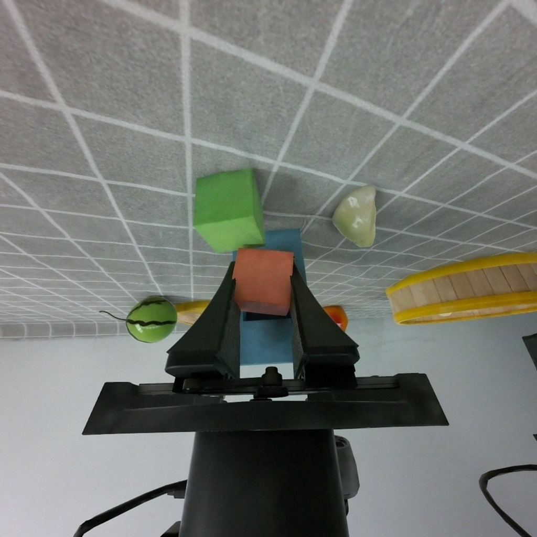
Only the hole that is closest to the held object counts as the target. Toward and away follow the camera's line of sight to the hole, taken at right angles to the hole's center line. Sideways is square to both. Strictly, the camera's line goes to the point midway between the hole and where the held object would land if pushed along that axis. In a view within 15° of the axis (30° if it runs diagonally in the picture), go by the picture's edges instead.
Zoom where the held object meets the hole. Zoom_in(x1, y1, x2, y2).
zoom_in(230, 220, 330, 320)
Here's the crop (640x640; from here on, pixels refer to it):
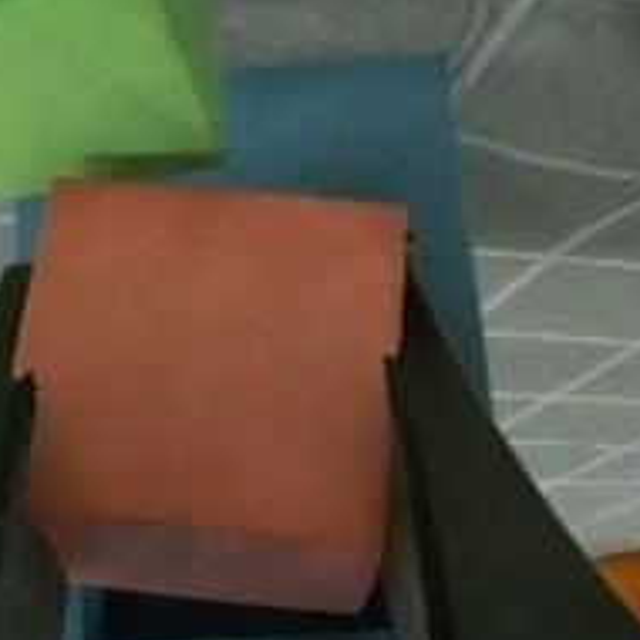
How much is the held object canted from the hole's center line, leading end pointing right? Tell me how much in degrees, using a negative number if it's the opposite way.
-6.1
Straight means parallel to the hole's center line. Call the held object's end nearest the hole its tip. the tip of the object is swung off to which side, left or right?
left
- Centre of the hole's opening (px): (231, 488)
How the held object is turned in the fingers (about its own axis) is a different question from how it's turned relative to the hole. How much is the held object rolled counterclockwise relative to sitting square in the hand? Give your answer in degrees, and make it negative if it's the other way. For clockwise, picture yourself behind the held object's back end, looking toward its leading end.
-8.0
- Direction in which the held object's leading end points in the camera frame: [0.02, 0.39, 0.92]
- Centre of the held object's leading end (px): (221, 455)
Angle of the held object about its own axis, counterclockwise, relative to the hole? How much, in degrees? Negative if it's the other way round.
-9.4
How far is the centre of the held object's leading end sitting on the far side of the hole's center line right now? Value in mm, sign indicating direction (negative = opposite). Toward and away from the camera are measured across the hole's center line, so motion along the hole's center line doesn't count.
2.4
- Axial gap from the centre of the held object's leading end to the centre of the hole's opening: 6.0 mm
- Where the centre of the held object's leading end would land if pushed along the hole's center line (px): (229, 468)
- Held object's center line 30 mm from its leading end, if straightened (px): (174, 372)
